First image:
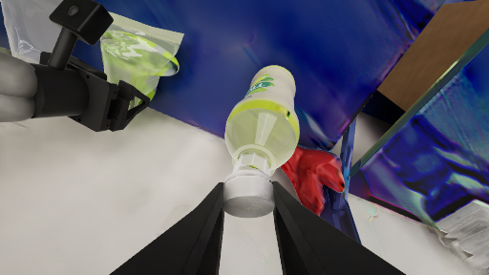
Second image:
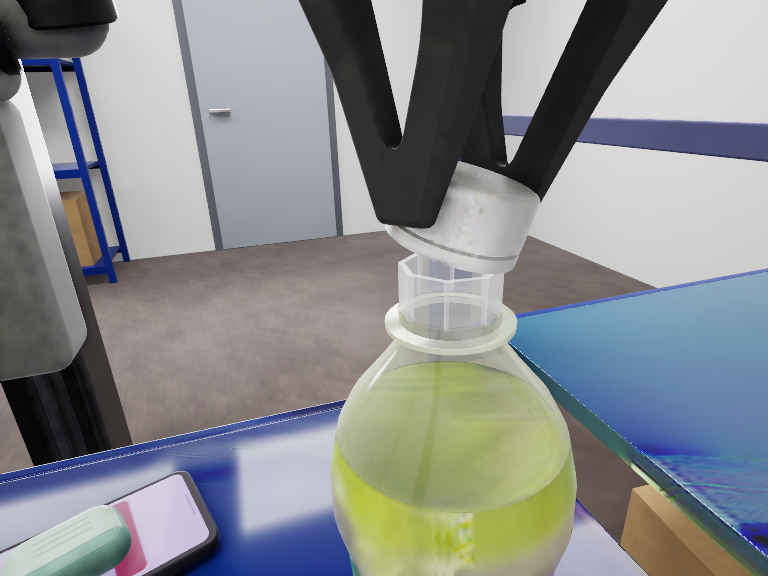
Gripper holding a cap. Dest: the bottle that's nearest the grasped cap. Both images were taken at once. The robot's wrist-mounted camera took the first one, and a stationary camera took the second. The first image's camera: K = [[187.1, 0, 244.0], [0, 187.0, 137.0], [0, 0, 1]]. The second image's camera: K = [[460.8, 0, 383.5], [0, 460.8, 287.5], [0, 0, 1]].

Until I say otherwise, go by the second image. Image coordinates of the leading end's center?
[449, 242]
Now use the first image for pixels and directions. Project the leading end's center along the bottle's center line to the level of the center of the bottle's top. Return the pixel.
[249, 177]
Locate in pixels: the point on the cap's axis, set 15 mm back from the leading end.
[248, 207]
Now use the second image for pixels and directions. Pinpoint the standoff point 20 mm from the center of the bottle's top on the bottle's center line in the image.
[452, 177]
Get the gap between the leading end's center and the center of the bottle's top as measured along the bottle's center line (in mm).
5 mm
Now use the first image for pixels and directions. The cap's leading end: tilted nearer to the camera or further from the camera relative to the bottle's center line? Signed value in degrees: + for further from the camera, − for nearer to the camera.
-12
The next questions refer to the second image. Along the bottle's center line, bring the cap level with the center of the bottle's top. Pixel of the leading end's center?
[449, 264]
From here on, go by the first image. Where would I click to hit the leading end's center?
[248, 183]
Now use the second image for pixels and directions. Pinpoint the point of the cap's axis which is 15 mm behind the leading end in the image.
[471, 178]
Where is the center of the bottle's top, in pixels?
[450, 263]
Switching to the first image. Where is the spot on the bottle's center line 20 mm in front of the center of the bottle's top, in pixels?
[244, 202]
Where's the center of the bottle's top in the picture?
[250, 177]
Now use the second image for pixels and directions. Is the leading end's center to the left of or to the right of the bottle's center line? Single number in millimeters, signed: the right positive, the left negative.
0
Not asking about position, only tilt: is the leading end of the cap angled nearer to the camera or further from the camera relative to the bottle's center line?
Further
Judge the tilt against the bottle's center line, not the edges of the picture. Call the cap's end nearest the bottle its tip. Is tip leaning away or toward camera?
away
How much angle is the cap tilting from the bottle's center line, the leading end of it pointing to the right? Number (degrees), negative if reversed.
-17
